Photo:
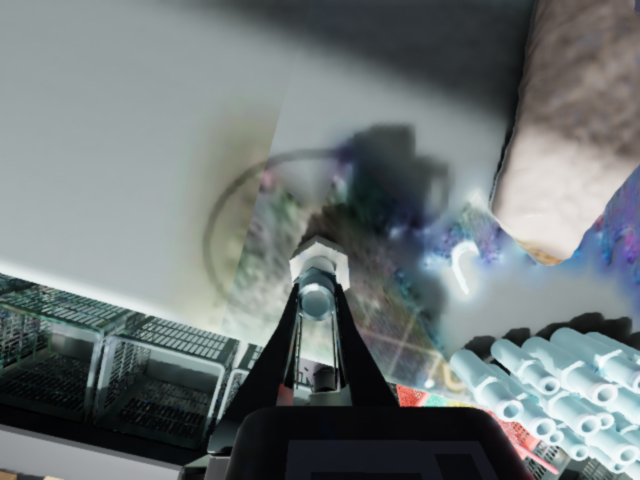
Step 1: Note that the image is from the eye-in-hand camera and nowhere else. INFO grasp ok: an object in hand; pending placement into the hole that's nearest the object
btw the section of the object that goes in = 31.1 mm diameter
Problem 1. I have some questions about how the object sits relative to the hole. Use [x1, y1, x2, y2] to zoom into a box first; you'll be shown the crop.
[270, 230, 370, 330]
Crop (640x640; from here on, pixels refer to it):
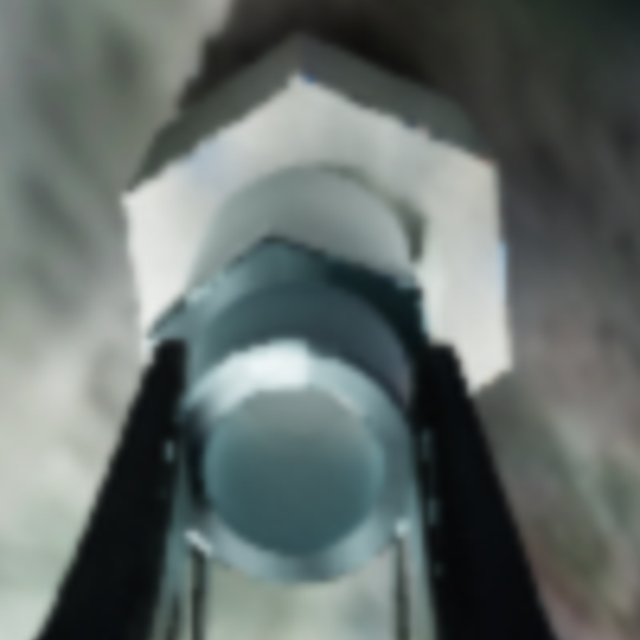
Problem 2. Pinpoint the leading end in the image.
(302, 274)
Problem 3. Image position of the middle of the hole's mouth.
(320, 283)
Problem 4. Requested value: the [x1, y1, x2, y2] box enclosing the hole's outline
[195, 162, 444, 401]
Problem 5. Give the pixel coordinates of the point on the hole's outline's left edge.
(195, 289)
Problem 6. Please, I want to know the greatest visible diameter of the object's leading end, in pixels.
217
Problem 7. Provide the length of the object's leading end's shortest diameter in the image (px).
208
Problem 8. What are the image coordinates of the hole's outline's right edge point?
(445, 278)
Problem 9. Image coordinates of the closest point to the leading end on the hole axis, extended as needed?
(320, 285)
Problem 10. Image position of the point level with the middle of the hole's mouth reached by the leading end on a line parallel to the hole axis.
(302, 272)
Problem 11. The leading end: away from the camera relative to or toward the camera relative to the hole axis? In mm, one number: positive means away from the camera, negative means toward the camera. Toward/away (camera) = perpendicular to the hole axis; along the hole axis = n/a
-1.8
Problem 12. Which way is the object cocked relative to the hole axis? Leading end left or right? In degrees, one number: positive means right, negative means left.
1
